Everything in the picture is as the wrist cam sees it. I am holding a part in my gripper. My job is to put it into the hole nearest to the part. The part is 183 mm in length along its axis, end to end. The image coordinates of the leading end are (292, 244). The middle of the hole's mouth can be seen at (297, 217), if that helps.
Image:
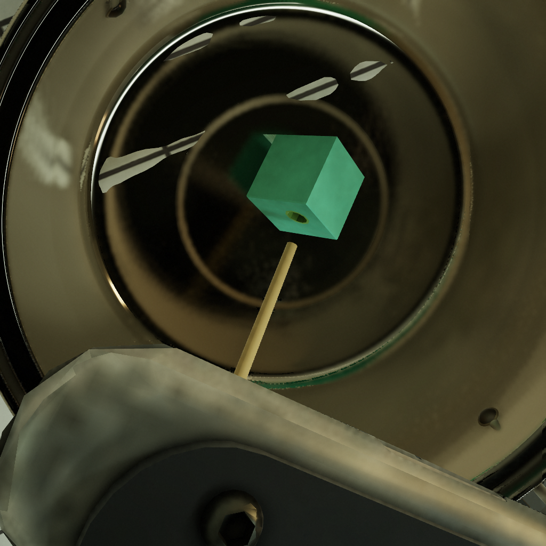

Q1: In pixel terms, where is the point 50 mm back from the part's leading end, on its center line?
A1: (245, 361)
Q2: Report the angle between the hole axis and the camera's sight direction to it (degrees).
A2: 69.1°
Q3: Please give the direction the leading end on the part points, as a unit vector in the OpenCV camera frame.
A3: [0.35, -0.86, 0.38]
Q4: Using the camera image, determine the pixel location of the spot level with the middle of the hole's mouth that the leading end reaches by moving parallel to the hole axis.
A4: (303, 219)
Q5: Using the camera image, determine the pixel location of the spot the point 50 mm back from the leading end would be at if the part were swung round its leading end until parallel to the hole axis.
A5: (238, 361)
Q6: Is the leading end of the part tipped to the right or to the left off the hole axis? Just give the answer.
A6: left
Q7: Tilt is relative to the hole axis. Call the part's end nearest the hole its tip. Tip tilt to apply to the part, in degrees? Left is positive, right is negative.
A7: -2.6°
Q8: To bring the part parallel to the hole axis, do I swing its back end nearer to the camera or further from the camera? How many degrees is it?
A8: further, 7.5°
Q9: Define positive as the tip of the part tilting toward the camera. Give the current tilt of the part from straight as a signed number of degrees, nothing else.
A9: -7.5
